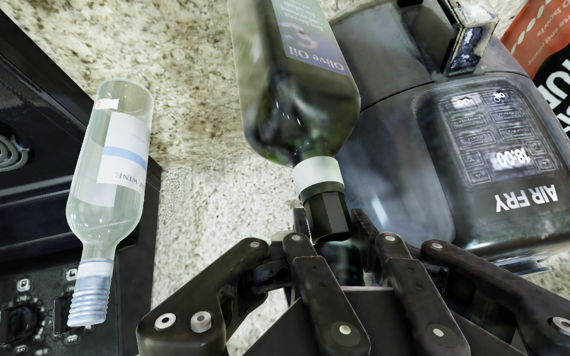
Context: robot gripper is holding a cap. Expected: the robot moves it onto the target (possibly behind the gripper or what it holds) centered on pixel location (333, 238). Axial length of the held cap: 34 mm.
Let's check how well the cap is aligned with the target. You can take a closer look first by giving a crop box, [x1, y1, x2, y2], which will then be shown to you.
[290, 210, 390, 310]
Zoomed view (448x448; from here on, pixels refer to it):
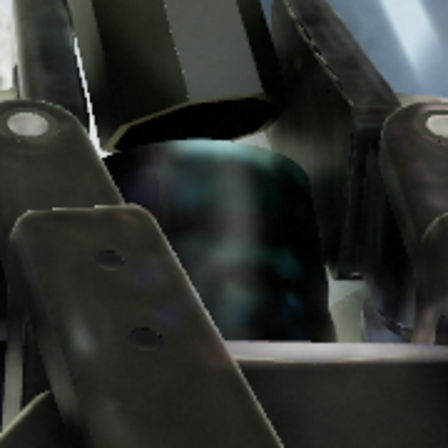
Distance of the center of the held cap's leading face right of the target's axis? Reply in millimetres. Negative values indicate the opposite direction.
-3.5
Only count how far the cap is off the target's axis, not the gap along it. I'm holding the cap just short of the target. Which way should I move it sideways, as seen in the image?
Right.
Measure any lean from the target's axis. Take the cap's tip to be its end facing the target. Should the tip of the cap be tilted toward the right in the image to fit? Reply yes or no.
no
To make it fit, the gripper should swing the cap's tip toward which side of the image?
Left
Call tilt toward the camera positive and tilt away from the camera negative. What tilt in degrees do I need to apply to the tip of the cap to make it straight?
+12.0°
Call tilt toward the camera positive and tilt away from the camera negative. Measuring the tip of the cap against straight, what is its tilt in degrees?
-12.0°
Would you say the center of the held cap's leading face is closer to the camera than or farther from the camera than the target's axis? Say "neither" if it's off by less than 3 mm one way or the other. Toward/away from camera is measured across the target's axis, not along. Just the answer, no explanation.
Closer
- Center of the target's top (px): (195, 128)
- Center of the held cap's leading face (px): (185, 196)
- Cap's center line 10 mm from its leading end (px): (193, 275)
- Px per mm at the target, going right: 7.6
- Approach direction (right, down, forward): [-0.17, -0.85, 0.50]
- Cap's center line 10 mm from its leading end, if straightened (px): (205, 278)
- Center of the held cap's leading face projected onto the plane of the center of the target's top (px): (167, 125)
